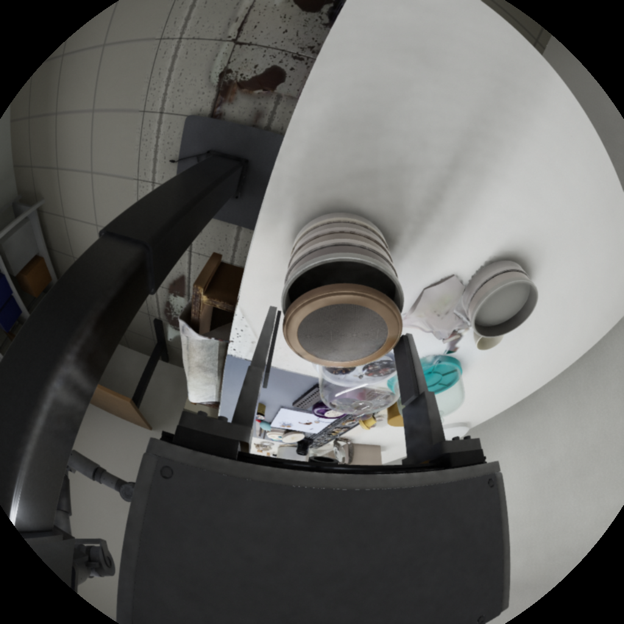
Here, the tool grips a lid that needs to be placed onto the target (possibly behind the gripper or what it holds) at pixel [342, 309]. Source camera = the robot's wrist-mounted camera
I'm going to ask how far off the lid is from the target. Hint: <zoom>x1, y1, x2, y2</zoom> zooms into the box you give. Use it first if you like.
<zoom>240, 210, 450, 420</zoom>
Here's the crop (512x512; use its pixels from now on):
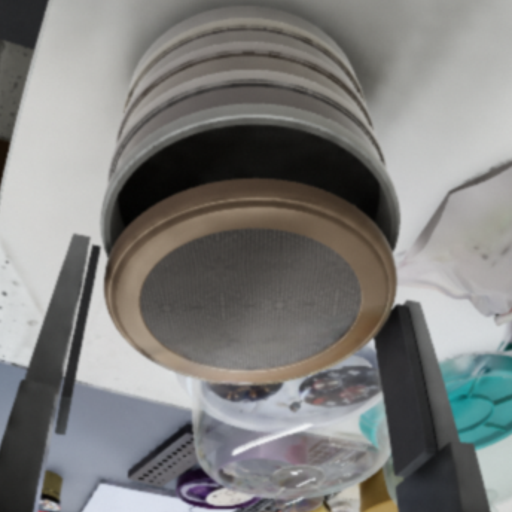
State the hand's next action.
Shift the lid 1 mm right and 16 mm towards the camera. Then push it straight on.
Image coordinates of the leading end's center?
(250, 292)
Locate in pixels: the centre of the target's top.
(251, 243)
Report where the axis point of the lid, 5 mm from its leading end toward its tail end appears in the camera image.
(251, 308)
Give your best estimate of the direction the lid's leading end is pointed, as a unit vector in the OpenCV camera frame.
[0.05, -0.71, 0.70]
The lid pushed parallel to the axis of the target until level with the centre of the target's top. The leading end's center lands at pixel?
(250, 289)
